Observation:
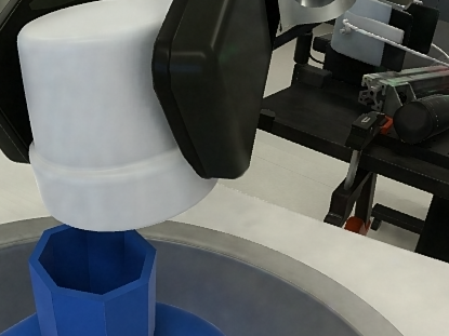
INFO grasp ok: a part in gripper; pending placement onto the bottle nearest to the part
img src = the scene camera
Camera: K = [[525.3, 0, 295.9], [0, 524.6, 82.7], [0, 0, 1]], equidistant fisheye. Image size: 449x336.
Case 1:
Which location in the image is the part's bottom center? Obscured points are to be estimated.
(130, 178)
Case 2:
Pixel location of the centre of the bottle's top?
(93, 255)
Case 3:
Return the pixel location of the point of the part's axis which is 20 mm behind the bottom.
(103, 37)
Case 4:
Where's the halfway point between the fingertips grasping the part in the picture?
(89, 135)
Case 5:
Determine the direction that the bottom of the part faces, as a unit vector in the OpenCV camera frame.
[0.05, 0.93, 0.36]
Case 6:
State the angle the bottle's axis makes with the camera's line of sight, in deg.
49°
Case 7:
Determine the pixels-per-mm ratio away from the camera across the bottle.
4.2
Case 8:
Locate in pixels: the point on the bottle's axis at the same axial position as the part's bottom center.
(91, 171)
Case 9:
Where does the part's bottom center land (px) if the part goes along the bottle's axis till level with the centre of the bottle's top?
(128, 261)
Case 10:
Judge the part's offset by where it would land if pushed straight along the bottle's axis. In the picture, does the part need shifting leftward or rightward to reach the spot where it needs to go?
It needs shifting leftward.
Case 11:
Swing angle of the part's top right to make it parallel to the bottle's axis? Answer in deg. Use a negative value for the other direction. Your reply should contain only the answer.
13
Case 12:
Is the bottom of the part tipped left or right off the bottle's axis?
Right
